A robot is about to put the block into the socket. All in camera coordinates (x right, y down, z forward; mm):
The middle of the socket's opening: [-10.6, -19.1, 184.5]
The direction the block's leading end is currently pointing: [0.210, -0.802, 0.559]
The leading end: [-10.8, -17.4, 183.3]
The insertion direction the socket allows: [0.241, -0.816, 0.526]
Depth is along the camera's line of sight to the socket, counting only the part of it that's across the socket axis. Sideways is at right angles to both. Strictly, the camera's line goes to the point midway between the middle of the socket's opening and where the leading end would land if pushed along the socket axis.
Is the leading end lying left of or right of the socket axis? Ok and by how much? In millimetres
Right, 0.3 mm

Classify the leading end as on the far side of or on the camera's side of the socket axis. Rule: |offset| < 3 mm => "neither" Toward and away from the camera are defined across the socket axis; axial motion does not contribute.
neither

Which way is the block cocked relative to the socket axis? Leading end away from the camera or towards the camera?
Away

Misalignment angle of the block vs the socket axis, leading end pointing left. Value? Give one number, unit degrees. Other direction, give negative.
1
